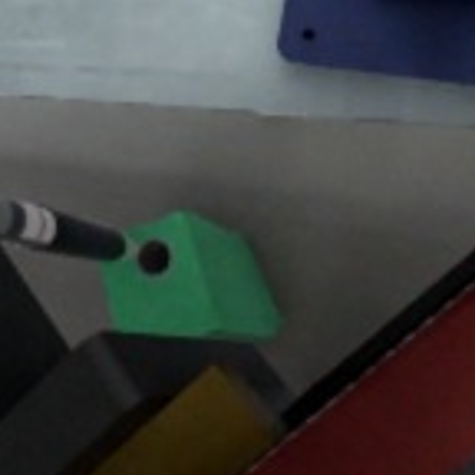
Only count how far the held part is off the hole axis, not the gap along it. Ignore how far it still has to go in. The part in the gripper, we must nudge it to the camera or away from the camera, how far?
Away from the camera, 3.3 mm.

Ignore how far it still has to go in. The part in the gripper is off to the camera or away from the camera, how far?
To the camera, 3.3 mm.

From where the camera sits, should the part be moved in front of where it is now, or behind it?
behind

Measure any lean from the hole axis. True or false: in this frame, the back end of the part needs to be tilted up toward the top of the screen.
True

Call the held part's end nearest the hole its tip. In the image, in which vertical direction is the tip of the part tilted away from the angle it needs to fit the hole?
Up

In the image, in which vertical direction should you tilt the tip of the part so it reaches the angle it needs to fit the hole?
Down
